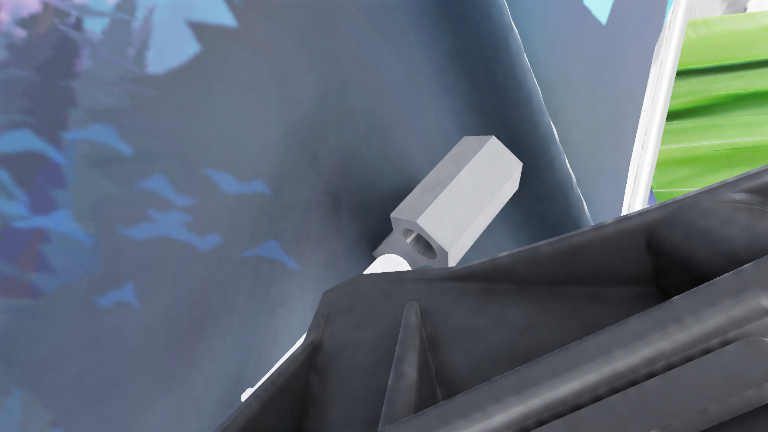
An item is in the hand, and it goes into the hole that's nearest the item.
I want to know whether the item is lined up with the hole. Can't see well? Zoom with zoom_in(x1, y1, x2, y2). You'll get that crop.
zoom_in(360, 210, 460, 310)
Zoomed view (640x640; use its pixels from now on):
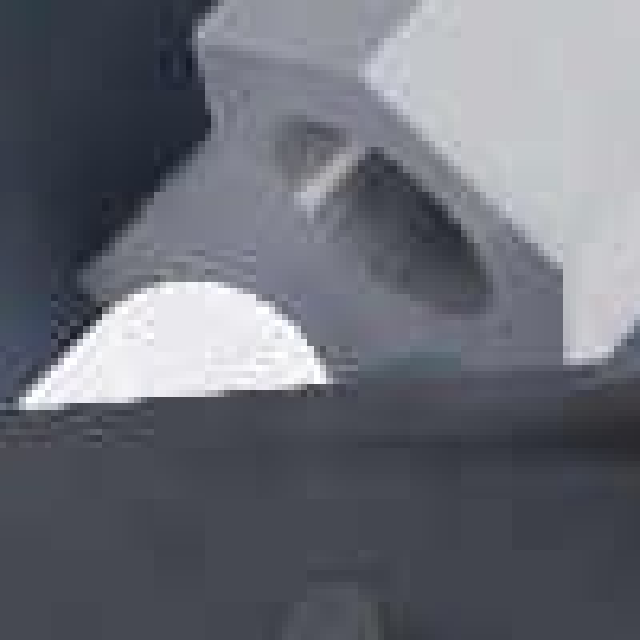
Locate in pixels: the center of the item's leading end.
(269, 341)
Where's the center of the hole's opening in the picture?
(380, 218)
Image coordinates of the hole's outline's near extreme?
(414, 179)
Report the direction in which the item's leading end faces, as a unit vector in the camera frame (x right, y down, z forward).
[0.59, -0.57, 0.58]
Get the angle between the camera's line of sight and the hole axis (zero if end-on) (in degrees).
69 deg
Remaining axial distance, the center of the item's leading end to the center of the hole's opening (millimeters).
8 mm
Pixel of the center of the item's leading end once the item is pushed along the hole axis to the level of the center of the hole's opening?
(384, 211)
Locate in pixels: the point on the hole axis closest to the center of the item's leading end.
(266, 347)
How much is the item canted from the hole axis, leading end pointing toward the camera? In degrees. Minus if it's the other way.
-15
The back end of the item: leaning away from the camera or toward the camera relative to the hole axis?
toward
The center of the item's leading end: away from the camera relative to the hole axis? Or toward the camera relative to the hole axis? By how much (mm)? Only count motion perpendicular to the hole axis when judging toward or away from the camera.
toward, 1 mm
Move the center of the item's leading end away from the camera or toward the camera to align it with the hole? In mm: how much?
away, 1 mm
